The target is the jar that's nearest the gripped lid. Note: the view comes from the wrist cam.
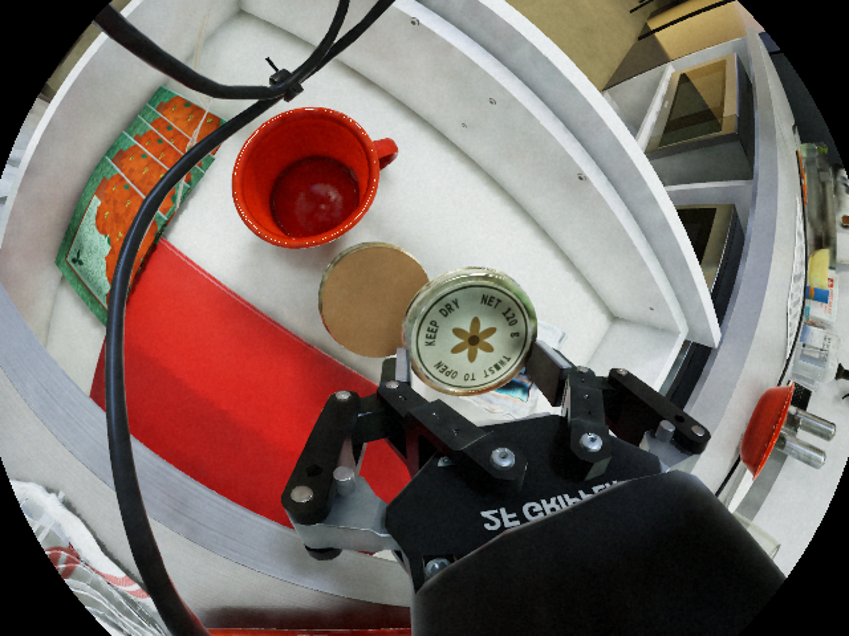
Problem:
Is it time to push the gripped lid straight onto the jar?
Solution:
Not yet. Tilt the gripped lid's tail end 11° right and 11° toward the top of the picture, pivoting on its leading end. Move the gripped lid 44.7 mm left and 13.6 mm toward the top of the picture. Then slide it straight on.
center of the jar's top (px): [378, 303]
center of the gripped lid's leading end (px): [470, 333]
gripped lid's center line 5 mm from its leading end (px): [472, 337]
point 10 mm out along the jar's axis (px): [380, 305]
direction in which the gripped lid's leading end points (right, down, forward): [-0.07, -0.38, 0.92]
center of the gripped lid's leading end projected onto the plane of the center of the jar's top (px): [450, 321]
